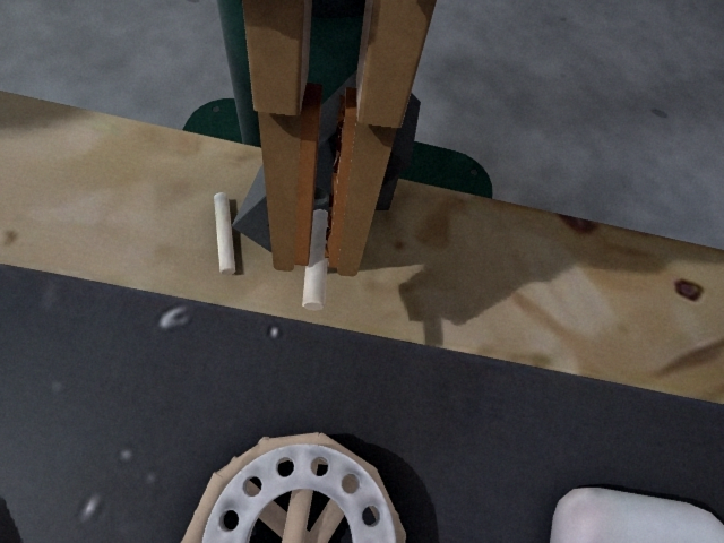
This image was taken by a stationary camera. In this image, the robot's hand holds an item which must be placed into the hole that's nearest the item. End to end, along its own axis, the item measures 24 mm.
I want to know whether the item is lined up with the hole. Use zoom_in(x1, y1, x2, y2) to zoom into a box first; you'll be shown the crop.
zoom_in(200, 110, 420, 330)
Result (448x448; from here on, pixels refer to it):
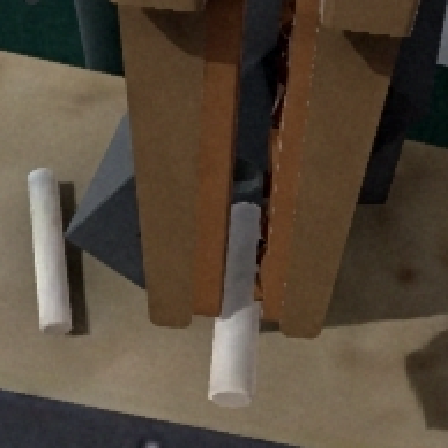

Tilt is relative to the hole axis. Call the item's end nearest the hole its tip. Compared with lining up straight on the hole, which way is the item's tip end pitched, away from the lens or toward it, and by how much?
Toward the lens, 7°

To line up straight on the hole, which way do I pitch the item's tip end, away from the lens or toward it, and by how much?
Away from the lens, 7°

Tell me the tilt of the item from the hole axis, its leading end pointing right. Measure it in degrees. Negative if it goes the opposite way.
-11

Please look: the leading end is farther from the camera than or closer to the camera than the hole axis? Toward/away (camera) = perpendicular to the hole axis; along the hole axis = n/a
Closer

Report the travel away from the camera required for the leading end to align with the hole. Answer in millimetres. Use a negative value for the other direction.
+3
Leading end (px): (245,213)
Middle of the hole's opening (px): (235,174)
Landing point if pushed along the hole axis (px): (262,162)
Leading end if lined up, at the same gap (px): (217,225)
